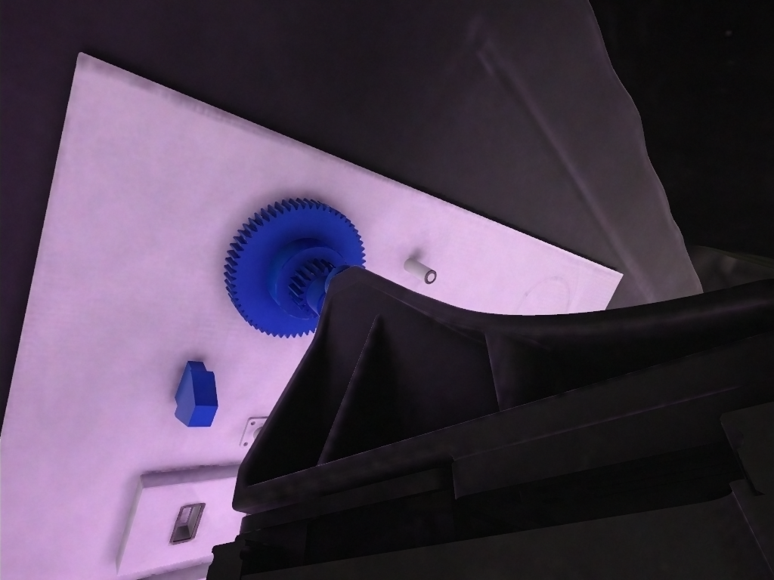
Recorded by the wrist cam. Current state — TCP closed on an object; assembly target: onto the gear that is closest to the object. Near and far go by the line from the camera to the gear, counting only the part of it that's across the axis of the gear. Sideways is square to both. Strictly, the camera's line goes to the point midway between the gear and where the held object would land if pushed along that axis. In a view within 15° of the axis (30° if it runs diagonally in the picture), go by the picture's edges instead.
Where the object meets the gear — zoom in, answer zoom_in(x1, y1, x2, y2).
zoom_in(240, 210, 380, 350)
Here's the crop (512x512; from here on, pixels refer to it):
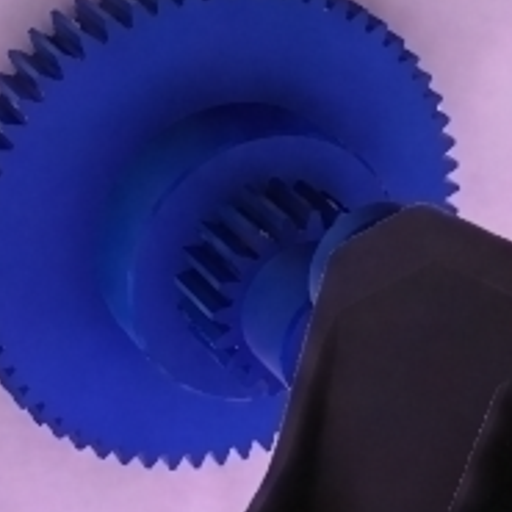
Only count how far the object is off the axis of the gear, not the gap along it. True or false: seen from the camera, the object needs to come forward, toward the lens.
False
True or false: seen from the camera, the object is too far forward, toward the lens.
True
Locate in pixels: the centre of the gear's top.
(350, 344)
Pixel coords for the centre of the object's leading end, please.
(374, 269)
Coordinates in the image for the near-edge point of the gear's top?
(303, 306)
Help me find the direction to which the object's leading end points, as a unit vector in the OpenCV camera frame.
[-0.51, -0.35, 0.78]
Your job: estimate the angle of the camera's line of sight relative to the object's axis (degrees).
33
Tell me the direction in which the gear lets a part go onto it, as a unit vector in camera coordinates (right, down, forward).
[-0.54, -0.39, 0.74]
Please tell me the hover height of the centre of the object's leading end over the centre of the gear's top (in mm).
2.5
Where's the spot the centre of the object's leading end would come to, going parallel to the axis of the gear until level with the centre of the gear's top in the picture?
(362, 259)
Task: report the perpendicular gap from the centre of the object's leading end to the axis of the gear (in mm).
9.5
